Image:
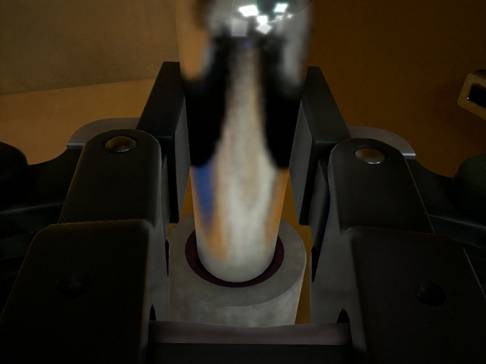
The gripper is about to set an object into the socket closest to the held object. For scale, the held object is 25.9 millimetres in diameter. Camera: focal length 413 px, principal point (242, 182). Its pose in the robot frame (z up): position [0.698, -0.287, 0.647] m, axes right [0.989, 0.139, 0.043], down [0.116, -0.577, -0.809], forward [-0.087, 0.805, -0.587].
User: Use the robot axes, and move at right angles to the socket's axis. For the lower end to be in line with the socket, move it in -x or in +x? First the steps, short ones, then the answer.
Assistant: Move right ≈ -0.4 mm, along [0.99, 0.12, 0.00]
Move away from the camera ≈ 4.6 mm, along [-0.12, 0.99, 0.00]
x: -0.4 × 0.99 + 4.6 × -0.12 = -0.9 mm
=> -x
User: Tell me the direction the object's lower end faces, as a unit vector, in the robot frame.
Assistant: [-0.03, 0.24, -0.97]
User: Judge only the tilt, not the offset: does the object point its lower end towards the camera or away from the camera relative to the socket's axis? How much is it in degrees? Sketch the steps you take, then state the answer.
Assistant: If it were straight, the object would be seen about 45° from end-on
It's seen about 31° from end-on
Its tail end leans 45 - 31 = 14° towards the camera, so its lower end points away from the camera
=> Away, 14°
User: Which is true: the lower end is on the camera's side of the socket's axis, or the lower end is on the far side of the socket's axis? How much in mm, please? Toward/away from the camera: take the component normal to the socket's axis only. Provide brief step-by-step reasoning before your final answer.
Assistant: Lower end at (235, 249), socket at (234, 248)
Gap along the axis ≈ 4.2 mm
Pushed straight in, it lands at (235, 257)
Its miss has a component of 9.5 px towards the camera
Scale that way ≈ 2.07 px/mm
Offset = 9.5 / 2.07 = 4.6 mm
=> Camera's side, 4.6 mm
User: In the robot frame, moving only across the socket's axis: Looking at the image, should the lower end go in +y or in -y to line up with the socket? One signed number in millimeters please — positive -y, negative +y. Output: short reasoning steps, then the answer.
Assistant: Move right ≈ -0.4 mm, along [0.99, 0.12, 0.00]
Move away from the camera ≈ 4.6 mm, along [-0.12, 0.99, 0.00]
y: -0.4 × 0.12 + 4.6 × 0.99 = 4.5 mm
=> -4.5
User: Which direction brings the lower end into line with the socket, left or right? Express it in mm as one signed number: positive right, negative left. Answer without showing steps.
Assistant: -0.4
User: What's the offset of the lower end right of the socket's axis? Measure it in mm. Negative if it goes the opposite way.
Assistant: 0.4
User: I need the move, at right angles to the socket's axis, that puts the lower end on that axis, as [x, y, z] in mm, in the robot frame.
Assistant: [-1.0, 4.5, 0.0]
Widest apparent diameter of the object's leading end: 76 px
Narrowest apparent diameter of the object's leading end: 65 px
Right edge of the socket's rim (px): (277, 250)
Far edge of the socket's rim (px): (236, 220)
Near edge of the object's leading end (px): (234, 284)
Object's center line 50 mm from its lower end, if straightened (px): (242, 117)
